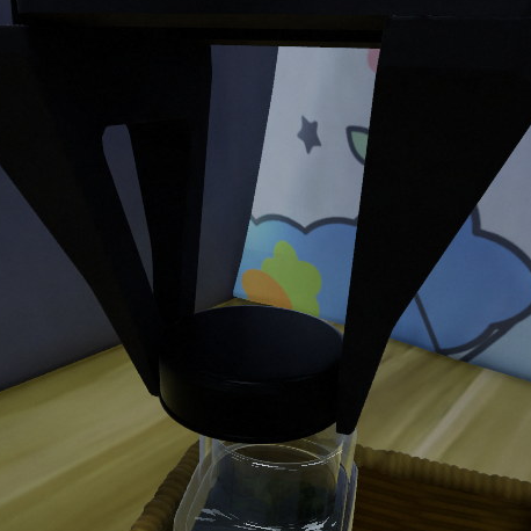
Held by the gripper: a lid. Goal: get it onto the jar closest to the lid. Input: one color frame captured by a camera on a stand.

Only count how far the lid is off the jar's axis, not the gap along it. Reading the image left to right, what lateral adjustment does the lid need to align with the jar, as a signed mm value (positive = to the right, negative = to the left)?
+6.6 mm
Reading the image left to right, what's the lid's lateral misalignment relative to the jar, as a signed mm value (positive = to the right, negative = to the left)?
-6.6 mm
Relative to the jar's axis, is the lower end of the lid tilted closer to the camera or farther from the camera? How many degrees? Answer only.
farther, 0.7°
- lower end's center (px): [253, 390]
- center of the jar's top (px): [279, 420]
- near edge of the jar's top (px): [277, 468]
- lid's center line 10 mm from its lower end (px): [255, 352]
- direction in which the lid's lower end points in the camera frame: [-0.04, 0.88, 0.48]
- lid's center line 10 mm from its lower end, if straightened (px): [256, 351]
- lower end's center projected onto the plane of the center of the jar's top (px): [251, 419]
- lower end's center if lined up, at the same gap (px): [282, 392]
